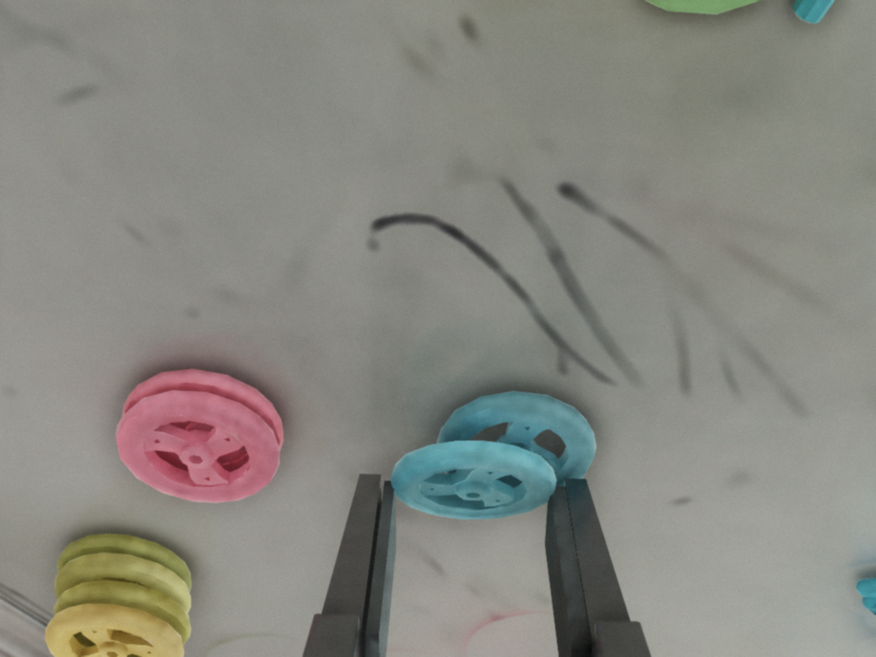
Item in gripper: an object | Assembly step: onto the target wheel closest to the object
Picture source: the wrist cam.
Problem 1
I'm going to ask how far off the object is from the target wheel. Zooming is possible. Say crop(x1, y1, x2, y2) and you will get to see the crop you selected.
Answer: crop(300, 270, 670, 640)
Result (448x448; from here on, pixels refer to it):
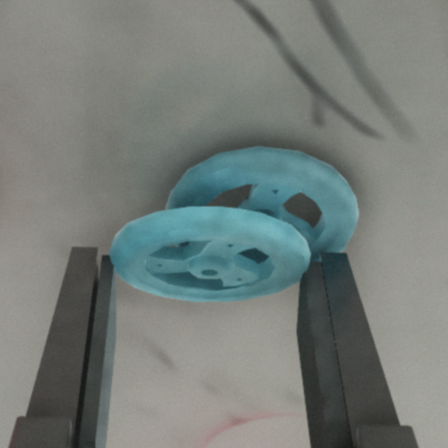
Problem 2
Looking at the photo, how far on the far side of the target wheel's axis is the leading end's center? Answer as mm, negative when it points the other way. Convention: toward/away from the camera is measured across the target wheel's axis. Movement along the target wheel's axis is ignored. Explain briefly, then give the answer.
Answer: Leading end at (209, 242), target wheel at (261, 228)
Gap along the axis ≈ 4.5 mm
Pushed straight on, it lands at (210, 219)
Its miss has a component of 9.7 px towards the camera
Scale that way ≈ 3.96 px/mm
Offset = 9.7 / 3.96 = 2.4 mm
So: -2.4
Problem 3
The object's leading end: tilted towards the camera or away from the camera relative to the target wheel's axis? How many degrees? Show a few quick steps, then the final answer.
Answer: If it were straight, the object would be seen about 53° from end-on
It's seen about 67° from end-on
Its back end leans 67 - 53 = 14° away from the camera, so its leading end points towards the camera
So: 14 deg towards
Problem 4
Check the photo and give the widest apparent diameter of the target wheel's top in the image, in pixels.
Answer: 188
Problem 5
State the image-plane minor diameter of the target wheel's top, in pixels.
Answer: 116
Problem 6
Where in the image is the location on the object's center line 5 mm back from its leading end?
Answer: (209, 272)
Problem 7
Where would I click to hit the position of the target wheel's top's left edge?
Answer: (166, 228)
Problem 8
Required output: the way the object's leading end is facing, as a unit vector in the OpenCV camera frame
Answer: [0.03, -0.85, 0.52]
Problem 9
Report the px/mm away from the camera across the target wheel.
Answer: 3.9
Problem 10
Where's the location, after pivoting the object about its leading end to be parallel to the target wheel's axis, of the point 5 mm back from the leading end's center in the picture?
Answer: (209, 268)
